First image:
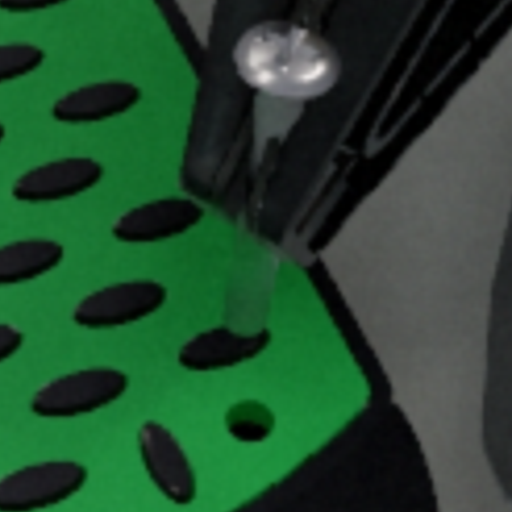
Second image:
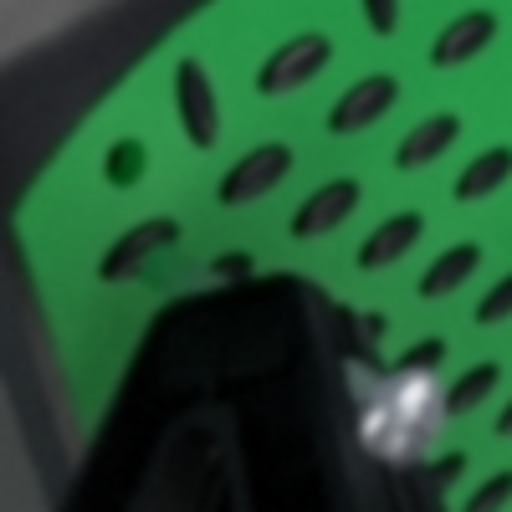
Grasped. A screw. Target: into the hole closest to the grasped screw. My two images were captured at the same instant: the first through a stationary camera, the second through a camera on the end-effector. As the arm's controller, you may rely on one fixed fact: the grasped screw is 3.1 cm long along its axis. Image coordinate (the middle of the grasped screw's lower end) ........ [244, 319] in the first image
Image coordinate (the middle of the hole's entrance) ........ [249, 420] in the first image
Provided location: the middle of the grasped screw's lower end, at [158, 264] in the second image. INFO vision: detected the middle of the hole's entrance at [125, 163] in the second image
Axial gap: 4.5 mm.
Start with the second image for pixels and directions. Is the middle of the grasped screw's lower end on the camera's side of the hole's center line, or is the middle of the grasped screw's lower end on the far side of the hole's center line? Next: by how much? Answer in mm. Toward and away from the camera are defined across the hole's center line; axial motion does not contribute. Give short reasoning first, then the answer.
The second image: leading end at [158, 264], hole at [125, 163]
The first image: leading end at [244, 319], hole at [249, 420]
Let g be the gap along the axis, d the offset away from the second image's camera, and s the offset downward in the second image
s ≈ 6.5 mm
In the second image it looks 5.6 mm out along the axis: 0.65 g + 0.76 d - 0.03 s = 5.6
In the first image it looks -1.4 mm across the axis (right is positive): -0.95 d + 0.32 s = -1.4
Solving: g = 4.6 mm, d = 3.7 mm
Answer: far side, 3.7 mm
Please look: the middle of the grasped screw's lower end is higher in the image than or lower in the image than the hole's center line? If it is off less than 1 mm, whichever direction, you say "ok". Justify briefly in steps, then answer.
Leading end at [158, 264], hole at [125, 163]
Gap along the axis ≈ 4.5 mm
Pushed straight in, it lands at [125, 248]
Its miss has a component of 78.3 px down in the image
Scale that way ≈ 12.02 px/mm
Offset = 78.3 / 12.02 = 6.5 mm
Answer: lower
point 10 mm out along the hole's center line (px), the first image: [257, 353]
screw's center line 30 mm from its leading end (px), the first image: [288, 54]
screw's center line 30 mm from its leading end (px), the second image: [405, 424]
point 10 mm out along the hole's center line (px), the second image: [203, 194]
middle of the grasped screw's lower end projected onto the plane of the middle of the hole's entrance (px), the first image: [241, 350]
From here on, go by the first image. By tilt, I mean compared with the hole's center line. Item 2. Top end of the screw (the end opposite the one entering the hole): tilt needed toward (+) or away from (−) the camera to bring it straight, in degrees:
5°
